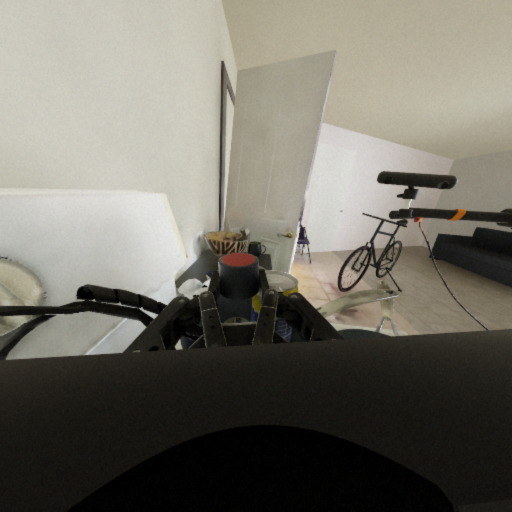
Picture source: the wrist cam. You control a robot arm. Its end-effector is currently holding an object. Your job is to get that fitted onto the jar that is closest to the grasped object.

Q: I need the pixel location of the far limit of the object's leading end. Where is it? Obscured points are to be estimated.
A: (239,278)
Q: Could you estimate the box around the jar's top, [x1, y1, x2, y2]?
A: [222, 316, 251, 336]
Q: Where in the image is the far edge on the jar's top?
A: (237,316)
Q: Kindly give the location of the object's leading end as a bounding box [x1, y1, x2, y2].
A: [218, 278, 259, 300]
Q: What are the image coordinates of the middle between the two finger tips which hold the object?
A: (239,276)
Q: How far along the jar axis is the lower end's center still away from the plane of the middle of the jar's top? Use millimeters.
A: 48.5 mm
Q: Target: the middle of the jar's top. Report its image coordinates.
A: (237,325)
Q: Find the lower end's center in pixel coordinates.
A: (239,288)
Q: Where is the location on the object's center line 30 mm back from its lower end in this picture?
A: (238,262)
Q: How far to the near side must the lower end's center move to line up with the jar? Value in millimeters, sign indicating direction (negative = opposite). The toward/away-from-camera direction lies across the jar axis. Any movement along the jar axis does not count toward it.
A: 1.8
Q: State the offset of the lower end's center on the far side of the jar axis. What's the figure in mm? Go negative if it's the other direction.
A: 1.8
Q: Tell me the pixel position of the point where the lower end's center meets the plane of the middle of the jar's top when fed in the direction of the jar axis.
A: (237,324)
